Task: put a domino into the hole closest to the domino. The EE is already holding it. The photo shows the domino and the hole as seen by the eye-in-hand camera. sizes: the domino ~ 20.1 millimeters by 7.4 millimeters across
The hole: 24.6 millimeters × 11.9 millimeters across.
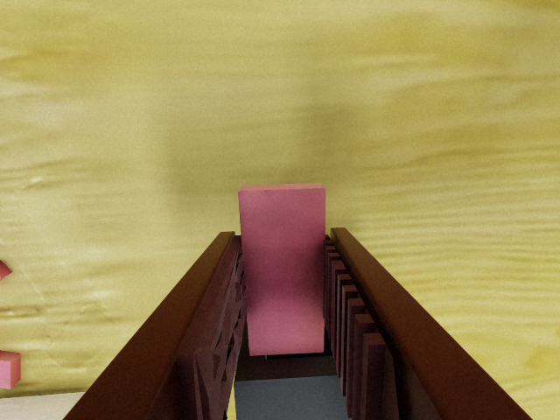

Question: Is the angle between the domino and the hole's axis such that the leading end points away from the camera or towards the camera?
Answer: Away

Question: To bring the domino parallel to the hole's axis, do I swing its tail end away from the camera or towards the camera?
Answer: Away

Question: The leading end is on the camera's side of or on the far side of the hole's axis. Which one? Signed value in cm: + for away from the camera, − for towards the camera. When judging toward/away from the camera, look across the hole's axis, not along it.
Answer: -0.21

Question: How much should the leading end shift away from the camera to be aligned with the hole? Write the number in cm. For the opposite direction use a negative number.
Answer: 0.21

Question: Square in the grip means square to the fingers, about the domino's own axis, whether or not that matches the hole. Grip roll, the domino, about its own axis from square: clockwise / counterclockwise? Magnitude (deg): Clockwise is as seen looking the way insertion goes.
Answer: Counterclockwise, 1.6 degrees
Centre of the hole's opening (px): (308, 341)
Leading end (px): (286, 344)
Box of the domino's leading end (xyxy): [249, 334, 324, 356]
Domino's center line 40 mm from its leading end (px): (282, 207)
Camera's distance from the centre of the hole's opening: 9.1 cm
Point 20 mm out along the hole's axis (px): (307, 278)
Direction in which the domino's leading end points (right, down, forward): [0.03, 0.96, 0.27]
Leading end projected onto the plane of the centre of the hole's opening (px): (286, 346)
